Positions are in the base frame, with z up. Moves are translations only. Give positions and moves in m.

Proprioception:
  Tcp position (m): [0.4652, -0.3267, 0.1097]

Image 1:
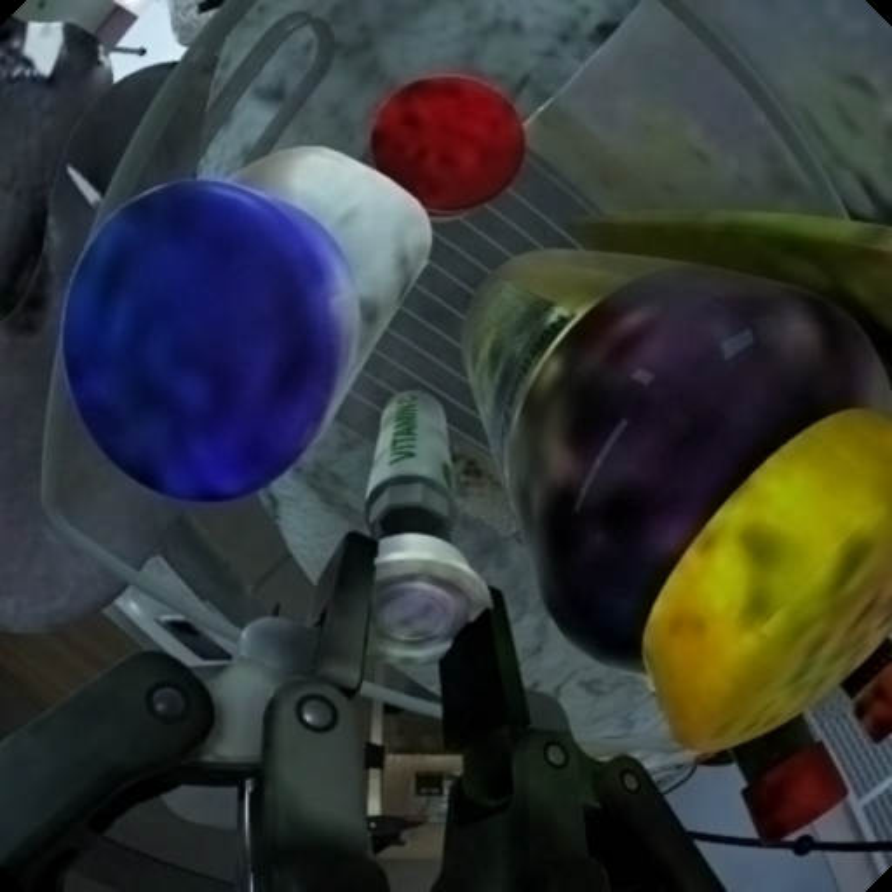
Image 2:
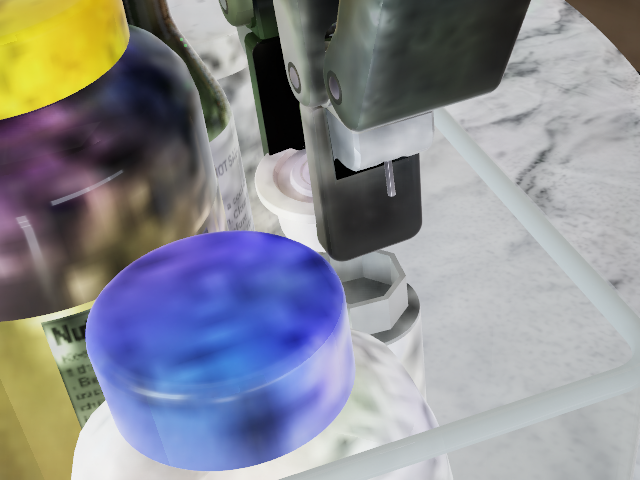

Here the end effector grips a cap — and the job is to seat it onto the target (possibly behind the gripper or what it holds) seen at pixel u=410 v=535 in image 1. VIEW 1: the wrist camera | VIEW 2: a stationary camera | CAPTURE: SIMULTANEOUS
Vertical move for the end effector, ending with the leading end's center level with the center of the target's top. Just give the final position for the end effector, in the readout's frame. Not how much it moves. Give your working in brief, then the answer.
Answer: Now at [0.4652, -0.3267, 0.1097]
Move by [0.0000, 0.0000, -0.0192]
x: 0.4652 + 0.0000 = 0.4652
y: -0.3267 + 0.0000 = -0.3267
z: 0.1097 - 0.0192 = 0.0905
Answer: [0.4652, -0.3267, 0.0905]
